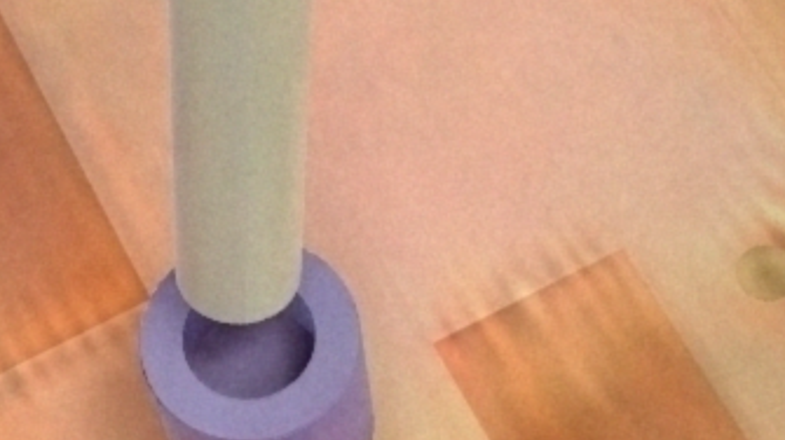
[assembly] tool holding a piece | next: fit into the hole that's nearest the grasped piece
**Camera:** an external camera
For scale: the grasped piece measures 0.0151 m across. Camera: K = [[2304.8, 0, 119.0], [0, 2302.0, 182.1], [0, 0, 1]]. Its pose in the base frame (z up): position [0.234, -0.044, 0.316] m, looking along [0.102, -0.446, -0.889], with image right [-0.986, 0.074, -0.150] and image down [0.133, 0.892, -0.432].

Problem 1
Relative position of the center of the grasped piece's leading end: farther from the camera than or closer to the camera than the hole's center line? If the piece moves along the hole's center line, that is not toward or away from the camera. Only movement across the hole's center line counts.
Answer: Farther
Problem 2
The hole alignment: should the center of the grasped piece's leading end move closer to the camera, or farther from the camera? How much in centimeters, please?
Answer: 0.64 cm closer
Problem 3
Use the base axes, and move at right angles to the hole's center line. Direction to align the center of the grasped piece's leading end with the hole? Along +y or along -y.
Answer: +y
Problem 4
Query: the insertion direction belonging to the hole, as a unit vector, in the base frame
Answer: [0.00, 0.00, -1.00]
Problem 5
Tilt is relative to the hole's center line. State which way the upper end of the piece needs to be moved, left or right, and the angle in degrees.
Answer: Left, 9 degrees
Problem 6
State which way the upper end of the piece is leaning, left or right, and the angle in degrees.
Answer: Right, 9 degrees
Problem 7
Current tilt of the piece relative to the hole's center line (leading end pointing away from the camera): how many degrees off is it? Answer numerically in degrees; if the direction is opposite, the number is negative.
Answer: -11
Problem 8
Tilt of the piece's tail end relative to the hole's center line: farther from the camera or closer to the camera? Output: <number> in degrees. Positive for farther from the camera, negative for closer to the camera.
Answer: 11
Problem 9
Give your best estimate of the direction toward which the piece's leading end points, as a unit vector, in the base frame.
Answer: [0.13, 0.21, -0.97]
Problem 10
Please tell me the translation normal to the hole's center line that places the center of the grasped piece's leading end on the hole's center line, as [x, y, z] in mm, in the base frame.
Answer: [-0.2, 6.4, 0.0]
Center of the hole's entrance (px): [248, 336]
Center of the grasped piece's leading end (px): [238, 274]
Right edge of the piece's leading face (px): [299, 264]
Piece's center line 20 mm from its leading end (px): [238, 170]
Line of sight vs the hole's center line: 23°
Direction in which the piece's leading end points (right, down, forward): [0.04, 0.63, 0.78]
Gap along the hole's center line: 0.43 cm
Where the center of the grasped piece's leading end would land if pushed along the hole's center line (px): [241, 288]
